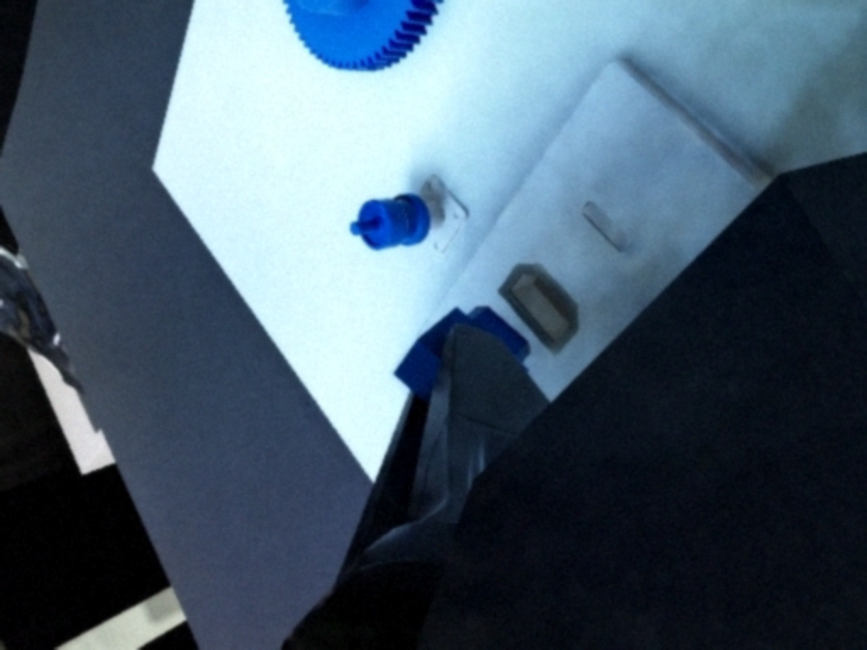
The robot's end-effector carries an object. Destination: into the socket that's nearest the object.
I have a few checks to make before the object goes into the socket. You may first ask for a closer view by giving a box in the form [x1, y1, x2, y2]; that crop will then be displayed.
[450, 220, 630, 400]
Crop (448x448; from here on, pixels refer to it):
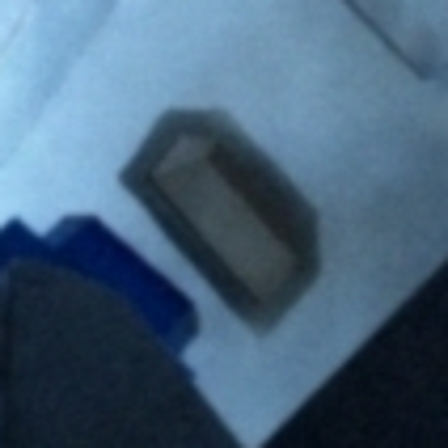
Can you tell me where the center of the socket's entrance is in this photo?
[226, 210]
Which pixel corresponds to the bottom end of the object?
[122, 285]
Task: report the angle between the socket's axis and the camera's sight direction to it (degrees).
35
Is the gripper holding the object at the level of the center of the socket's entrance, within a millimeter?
No
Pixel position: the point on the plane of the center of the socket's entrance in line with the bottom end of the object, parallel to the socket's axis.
[244, 236]
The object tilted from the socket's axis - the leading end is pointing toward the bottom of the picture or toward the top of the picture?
Up
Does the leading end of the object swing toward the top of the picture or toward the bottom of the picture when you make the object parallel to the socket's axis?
Down
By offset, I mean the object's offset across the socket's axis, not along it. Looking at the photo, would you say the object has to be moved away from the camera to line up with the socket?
Yes
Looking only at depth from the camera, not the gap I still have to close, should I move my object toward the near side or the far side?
Toward the far side.
